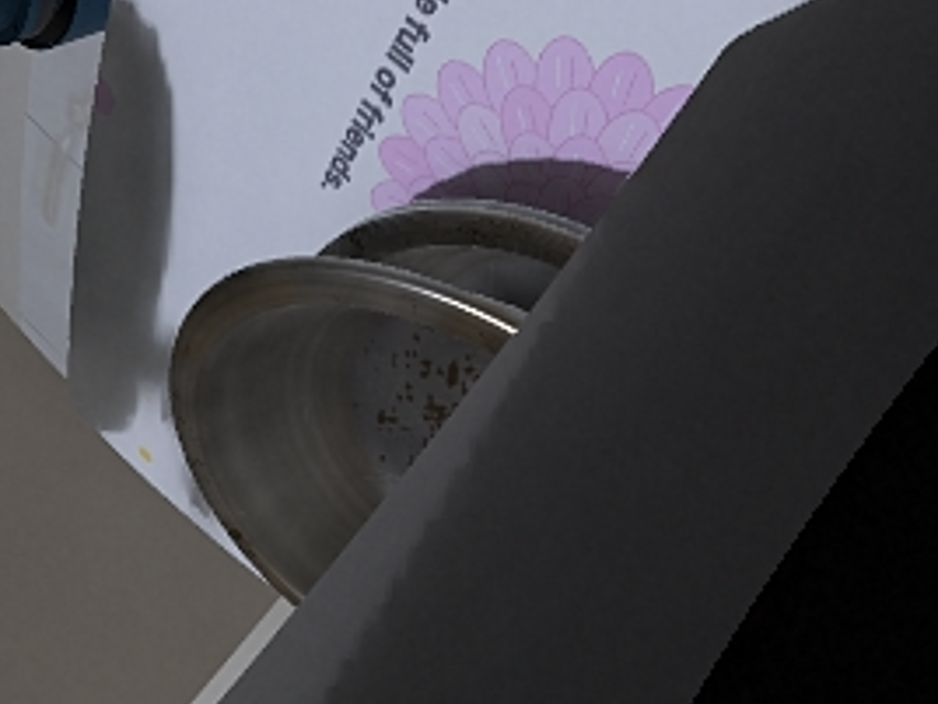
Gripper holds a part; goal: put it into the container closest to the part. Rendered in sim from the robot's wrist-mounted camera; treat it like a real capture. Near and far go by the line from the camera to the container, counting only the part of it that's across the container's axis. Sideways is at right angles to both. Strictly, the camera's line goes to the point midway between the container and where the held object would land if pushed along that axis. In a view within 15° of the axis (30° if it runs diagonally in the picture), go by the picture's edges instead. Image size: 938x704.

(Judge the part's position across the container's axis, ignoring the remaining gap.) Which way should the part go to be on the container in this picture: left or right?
right
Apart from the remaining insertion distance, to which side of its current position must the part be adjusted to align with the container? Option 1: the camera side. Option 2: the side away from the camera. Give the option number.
2
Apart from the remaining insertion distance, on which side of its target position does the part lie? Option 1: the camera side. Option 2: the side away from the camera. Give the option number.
1
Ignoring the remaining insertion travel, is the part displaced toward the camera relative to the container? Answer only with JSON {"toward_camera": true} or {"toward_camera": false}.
{"toward_camera": true}
